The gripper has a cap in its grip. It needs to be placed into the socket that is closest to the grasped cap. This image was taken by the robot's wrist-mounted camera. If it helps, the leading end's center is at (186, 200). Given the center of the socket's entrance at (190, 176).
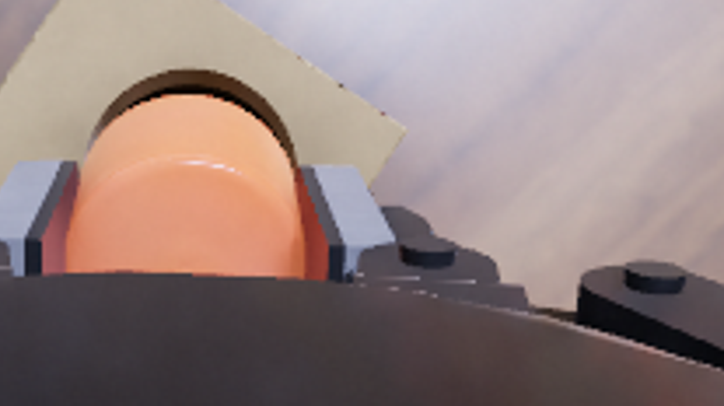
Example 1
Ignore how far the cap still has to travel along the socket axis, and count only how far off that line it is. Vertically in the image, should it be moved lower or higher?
Higher

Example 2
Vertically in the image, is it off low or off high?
Low

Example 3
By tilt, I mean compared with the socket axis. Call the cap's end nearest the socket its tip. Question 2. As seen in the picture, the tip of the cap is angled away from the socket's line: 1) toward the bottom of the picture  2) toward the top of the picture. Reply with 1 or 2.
2
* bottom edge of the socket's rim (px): (190, 283)
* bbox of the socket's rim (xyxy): [83, 68, 297, 283]
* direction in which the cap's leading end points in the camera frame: [0.00, -0.39, 0.92]
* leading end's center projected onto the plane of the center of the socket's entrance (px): (187, 205)
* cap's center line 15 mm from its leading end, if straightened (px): (186, 192)
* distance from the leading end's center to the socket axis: 3.8 mm
